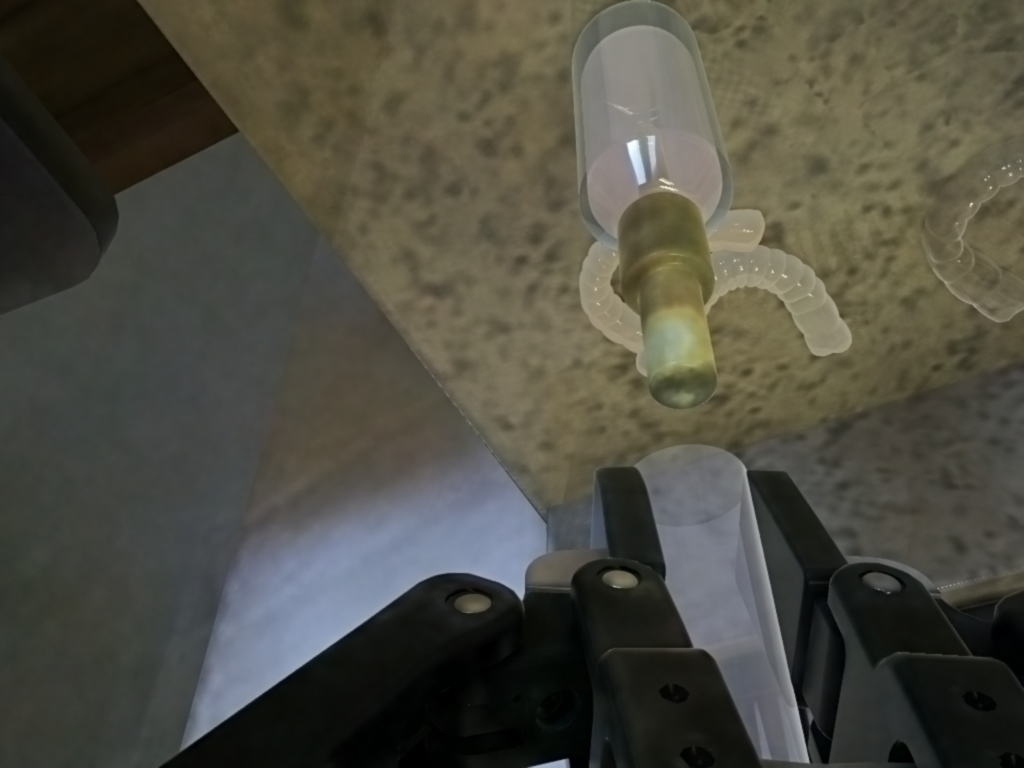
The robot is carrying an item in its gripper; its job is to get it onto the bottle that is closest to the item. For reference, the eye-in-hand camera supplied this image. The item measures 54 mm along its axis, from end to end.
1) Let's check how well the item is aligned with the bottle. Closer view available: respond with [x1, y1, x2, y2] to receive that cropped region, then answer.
[300, 180, 810, 690]
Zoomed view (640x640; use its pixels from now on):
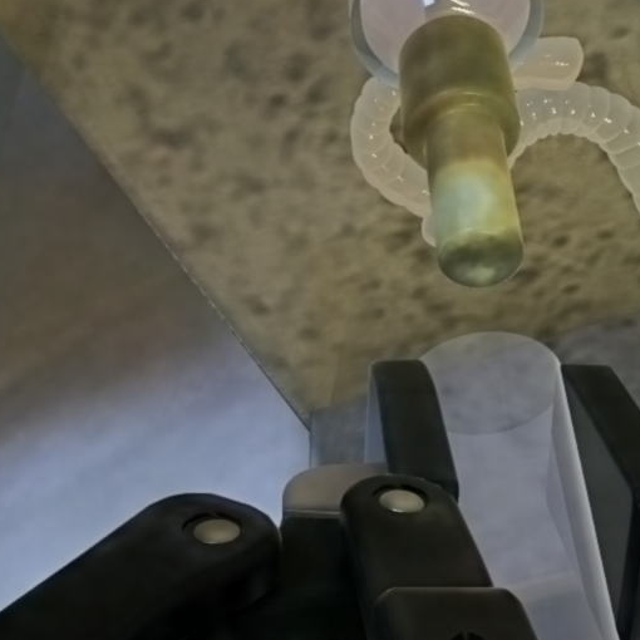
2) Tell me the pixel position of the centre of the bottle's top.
[481, 261]
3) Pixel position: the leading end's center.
[483, 385]
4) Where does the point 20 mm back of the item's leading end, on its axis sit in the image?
[503, 506]
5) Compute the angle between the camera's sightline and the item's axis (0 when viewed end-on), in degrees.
49
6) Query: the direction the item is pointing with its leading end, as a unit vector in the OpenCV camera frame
[0.01, -0.67, 0.74]
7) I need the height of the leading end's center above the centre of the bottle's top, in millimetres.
15
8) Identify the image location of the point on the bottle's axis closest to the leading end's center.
[492, 339]
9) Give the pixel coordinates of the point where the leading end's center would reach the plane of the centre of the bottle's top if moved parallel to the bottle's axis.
[473, 307]
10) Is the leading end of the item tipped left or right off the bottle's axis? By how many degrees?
1° left
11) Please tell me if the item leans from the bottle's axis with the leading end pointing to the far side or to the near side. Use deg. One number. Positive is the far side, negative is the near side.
1
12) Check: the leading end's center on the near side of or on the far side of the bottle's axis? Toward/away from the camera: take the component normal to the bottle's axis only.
far side
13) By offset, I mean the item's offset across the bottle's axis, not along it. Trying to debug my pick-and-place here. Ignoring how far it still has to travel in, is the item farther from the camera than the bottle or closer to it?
Farther
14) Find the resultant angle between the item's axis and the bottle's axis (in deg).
2
